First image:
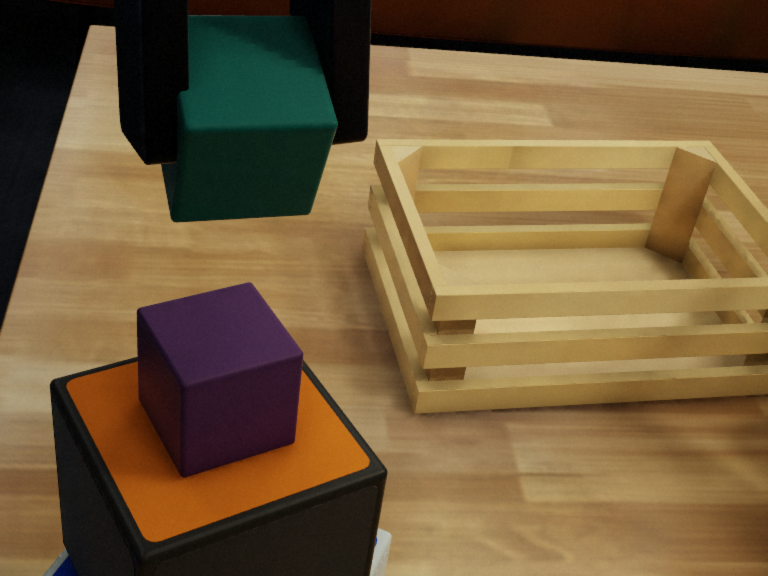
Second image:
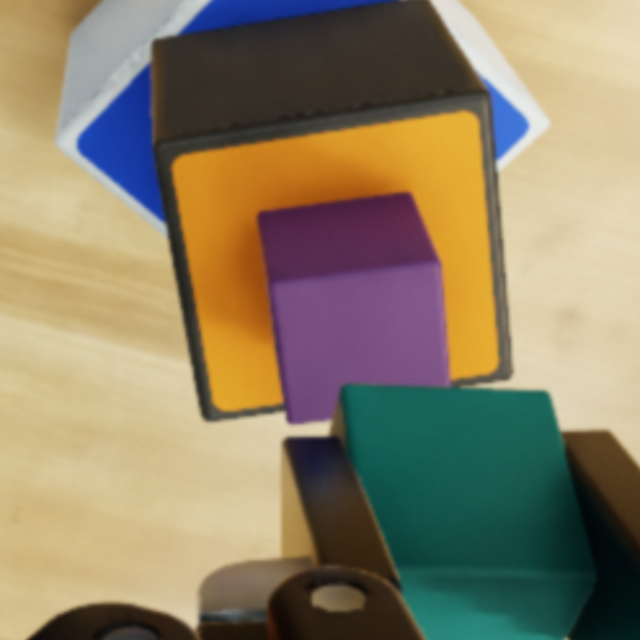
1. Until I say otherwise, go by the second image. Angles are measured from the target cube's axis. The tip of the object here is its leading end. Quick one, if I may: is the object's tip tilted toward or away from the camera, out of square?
Toward
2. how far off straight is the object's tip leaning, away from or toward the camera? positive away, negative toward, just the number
-19°
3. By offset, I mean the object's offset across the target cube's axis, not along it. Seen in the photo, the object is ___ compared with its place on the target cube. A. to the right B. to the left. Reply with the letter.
A
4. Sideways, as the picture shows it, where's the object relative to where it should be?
Too far right
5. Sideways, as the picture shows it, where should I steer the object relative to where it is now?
Further left
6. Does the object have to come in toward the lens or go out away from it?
out
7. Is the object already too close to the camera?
Yes
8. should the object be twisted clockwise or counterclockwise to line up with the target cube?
counterclockwise
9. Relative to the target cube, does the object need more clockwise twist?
No.
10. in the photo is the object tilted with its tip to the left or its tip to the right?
right
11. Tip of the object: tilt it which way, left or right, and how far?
6° to the left
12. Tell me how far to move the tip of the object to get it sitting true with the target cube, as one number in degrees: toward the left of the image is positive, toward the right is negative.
6°
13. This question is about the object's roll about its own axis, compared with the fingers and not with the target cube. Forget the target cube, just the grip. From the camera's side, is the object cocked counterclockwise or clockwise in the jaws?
clockwise
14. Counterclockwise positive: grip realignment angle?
+5°
